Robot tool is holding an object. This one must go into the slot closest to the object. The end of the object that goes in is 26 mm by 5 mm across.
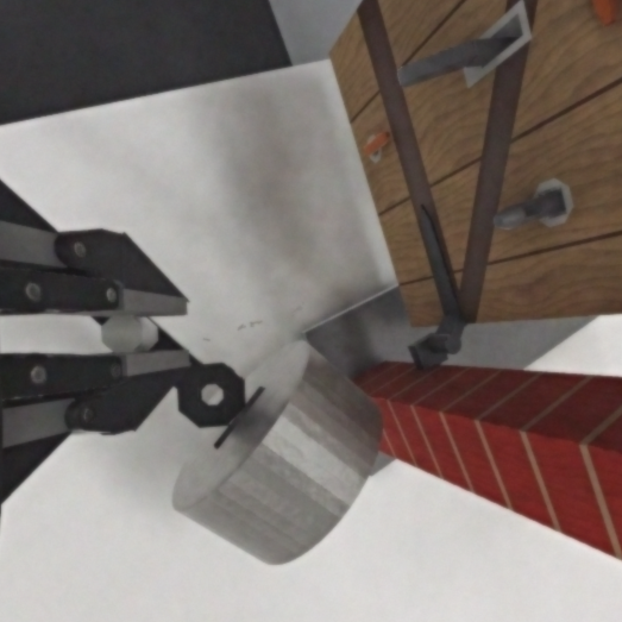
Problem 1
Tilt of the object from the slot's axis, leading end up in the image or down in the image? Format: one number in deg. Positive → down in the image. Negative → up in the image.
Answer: +4.2

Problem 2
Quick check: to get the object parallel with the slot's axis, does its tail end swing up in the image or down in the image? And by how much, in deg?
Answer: down, 4.2 degrees

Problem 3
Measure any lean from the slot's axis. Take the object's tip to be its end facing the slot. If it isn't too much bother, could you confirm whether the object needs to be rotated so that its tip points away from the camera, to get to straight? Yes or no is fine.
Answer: Yes

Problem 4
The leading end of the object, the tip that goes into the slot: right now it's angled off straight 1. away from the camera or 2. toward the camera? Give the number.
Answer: 2

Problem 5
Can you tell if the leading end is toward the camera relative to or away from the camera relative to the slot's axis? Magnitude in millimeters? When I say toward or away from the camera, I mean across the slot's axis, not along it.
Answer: toward, 2 mm

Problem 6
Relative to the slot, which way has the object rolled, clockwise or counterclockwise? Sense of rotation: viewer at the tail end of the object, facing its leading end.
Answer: clockwise

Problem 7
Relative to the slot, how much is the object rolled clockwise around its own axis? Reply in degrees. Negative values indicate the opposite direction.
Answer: +10.7
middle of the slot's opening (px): [239, 416]
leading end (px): [236, 415]
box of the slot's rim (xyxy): [213, 386, 265, 450]
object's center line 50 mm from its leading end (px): [139, 332]
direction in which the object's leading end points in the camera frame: [0.71, 0.68, 0.18]
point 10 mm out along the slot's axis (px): [220, 402]
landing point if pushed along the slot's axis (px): [240, 417]
